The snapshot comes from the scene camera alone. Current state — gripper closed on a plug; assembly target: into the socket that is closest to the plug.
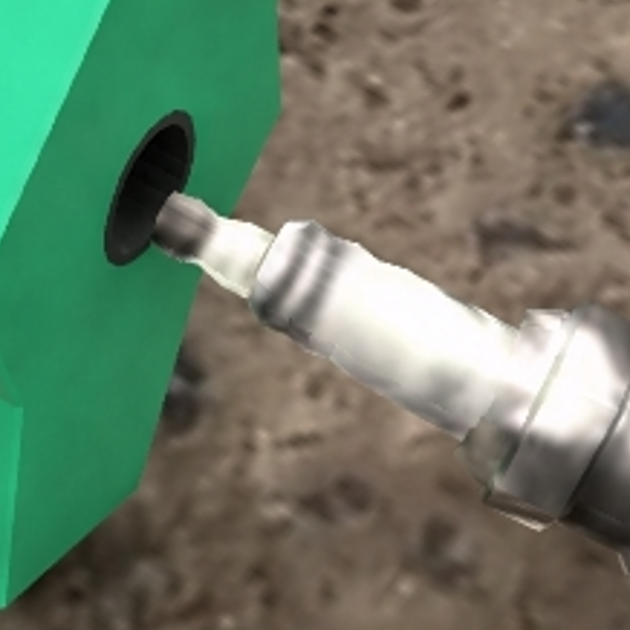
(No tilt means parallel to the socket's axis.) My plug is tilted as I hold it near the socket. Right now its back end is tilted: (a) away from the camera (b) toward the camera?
a

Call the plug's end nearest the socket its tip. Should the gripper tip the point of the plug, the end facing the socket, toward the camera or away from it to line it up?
Away from it

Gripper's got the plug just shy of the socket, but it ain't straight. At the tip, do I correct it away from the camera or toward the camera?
Away

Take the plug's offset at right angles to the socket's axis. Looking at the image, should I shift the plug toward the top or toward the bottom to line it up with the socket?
Shift it toward the top of the image.
